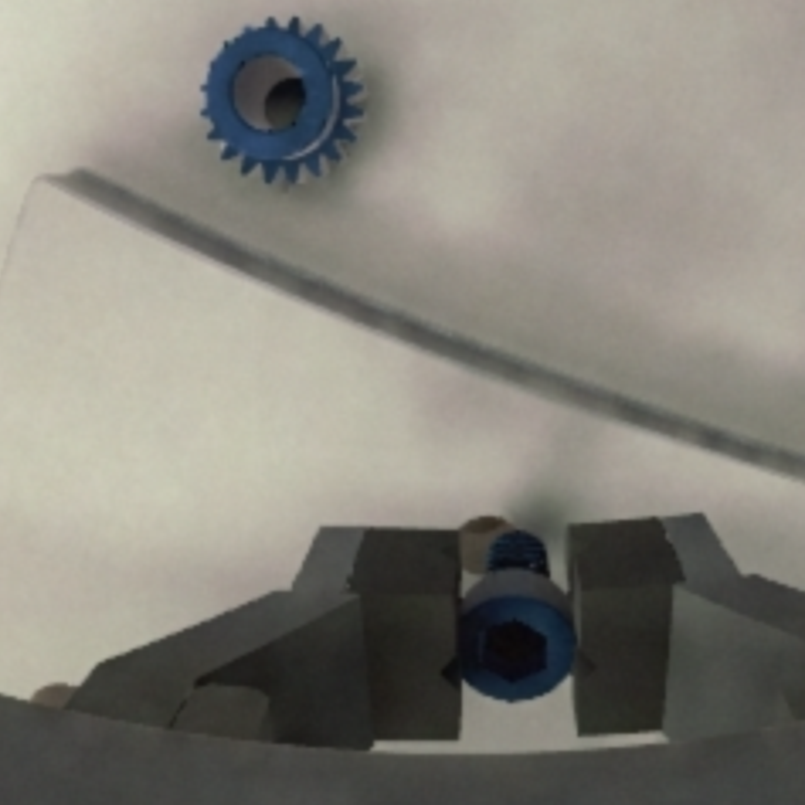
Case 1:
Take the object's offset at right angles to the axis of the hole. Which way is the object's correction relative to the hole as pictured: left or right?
Left

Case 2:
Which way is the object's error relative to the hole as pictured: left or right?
Right

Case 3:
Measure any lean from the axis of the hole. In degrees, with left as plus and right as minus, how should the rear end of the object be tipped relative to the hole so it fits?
-6°

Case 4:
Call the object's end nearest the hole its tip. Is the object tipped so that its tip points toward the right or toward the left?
Its tip points toward the right.

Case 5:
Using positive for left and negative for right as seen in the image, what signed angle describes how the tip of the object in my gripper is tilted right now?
-6°

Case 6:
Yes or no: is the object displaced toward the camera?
No

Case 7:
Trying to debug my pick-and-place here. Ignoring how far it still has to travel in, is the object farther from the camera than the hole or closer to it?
Farther

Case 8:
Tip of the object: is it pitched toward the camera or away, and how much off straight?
Away, 7°

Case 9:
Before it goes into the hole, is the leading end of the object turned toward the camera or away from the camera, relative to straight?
away

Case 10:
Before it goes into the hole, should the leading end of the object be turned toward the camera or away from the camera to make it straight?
toward
